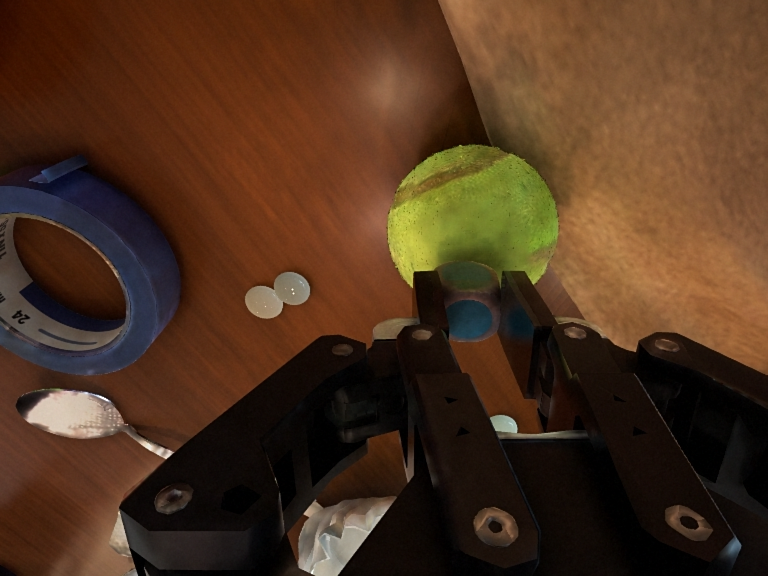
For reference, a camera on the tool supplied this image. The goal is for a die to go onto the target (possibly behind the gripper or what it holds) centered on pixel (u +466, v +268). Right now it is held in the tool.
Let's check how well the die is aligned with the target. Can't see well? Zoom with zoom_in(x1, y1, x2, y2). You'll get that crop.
zoom_in(380, 220, 510, 350)
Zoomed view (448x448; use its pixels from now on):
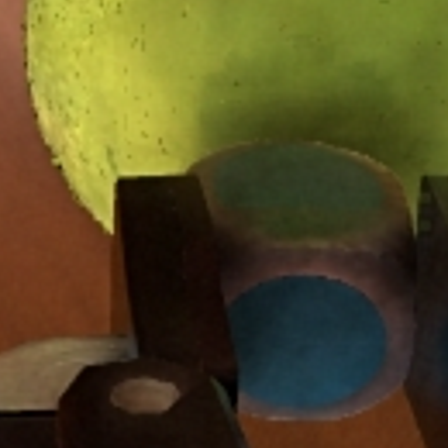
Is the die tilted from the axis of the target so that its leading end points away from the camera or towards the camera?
Away
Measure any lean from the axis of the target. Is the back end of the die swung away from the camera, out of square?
No
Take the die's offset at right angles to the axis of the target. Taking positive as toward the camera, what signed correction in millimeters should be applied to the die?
+2.1 mm
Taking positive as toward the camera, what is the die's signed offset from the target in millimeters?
-2.1 mm
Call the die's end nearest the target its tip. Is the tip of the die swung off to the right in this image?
No.
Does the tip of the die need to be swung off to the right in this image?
Yes.
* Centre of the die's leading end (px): (280, 220)
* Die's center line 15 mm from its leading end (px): (301, 303)
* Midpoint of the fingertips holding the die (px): (296, 278)
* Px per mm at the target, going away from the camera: 8.8
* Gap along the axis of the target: 6.5 mm
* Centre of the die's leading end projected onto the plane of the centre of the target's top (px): (285, 185)
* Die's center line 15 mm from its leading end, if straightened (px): (269, 307)
